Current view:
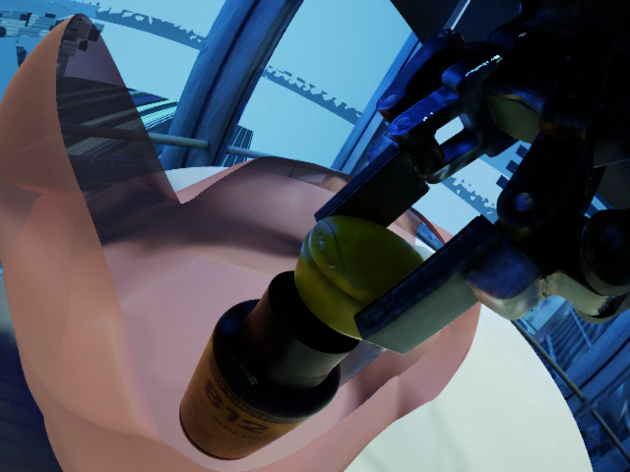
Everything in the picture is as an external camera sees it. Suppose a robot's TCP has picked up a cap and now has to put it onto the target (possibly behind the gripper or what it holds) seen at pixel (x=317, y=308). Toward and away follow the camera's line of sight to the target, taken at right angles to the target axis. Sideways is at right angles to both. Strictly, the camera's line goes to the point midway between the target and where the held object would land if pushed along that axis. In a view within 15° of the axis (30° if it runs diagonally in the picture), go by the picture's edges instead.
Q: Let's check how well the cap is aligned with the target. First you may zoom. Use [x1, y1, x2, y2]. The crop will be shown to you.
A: [200, 190, 420, 410]
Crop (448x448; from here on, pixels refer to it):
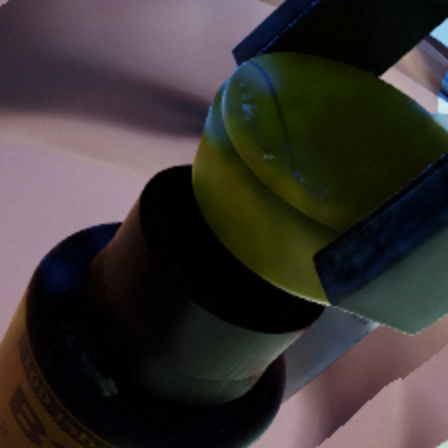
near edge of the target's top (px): (187, 297)
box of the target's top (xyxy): [139, 164, 328, 333]
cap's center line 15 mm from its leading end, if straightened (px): (377, 128)
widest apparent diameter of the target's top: 219 px
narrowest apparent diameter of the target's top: 131 px
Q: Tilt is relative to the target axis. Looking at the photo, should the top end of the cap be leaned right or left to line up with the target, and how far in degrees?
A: Right, 7.6°
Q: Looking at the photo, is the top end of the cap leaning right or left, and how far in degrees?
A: Left, 7.6°
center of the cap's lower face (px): (318, 200)
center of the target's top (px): (239, 241)
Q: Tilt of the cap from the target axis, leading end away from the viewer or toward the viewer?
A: away
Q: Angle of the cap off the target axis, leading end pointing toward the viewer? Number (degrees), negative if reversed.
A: -8.7
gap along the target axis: 7.8 mm
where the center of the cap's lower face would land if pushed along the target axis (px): (290, 233)
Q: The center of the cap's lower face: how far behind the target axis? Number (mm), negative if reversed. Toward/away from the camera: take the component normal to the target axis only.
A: +10.3
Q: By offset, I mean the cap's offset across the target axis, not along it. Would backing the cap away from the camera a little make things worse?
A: Yes
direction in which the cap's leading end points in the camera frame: [-0.32, 0.80, 0.51]
